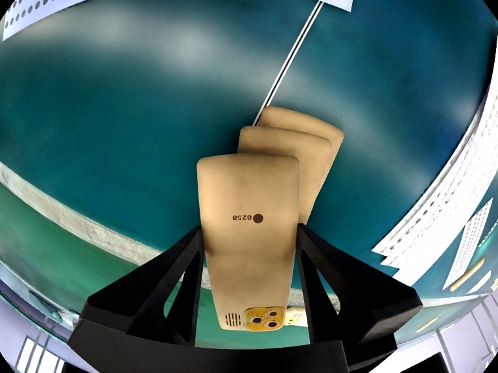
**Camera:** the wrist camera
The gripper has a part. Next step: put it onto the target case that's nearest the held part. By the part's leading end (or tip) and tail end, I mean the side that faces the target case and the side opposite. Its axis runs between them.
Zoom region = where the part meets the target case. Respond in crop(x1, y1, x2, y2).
crop(90, 50, 370, 330)
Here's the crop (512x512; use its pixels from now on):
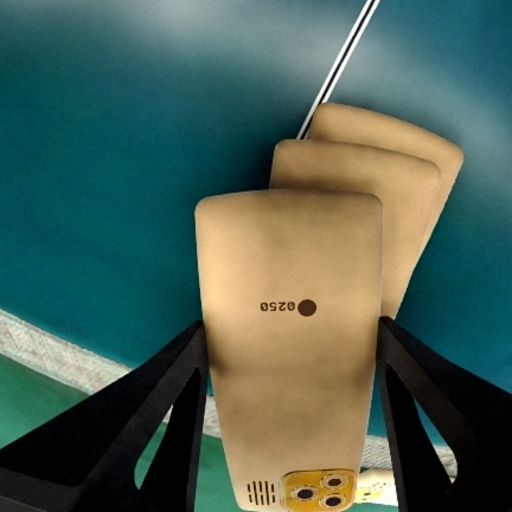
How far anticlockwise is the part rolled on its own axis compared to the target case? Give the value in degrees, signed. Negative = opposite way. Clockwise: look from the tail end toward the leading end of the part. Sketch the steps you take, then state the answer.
Across its leading end, its midline runs from [214, 389] to [372, 384]
Matched to the target case, that would run from [213, 381] to [370, 392]
So it's rolled about 8° anticlockwise
So: 8
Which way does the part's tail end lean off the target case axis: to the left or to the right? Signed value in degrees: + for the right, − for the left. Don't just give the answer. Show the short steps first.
Leading end at [293, 389]
10 mm back along its center line: [293, 406]
If it were straight, that would be at [293, 412]
The difference has a component of 0.7 px to the right
At about 3.06 px/mm, that's 0.7 / 3.06 = 0.2 mm
Its tail end leans asin(0.2 / 10) = 1° that way, so its leading end points to the left
So: 1
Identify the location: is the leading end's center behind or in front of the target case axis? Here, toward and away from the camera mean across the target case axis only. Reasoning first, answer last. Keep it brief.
Leading end at [293, 389], target case at [328, 330]
Gap along the axis ≈ 21.2 mm
Pushed straight on, it lands at [291, 346]
Its miss has a component of 12.0 px away from the viewer
Scale that way ≈ 1.83 px/mm
Offset = 12.0 / 1.83 = 6.6 mm
So: Behind
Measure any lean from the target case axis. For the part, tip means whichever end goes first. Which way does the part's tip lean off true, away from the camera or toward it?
Away
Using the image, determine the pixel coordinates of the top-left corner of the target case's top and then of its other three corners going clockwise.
[283, 156], [439, 177], [351, 423], [256, 420]
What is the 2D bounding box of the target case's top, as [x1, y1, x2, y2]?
[256, 156, 439, 423]
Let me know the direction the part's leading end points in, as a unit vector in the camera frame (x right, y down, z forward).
[-0.02, -0.27, 0.96]
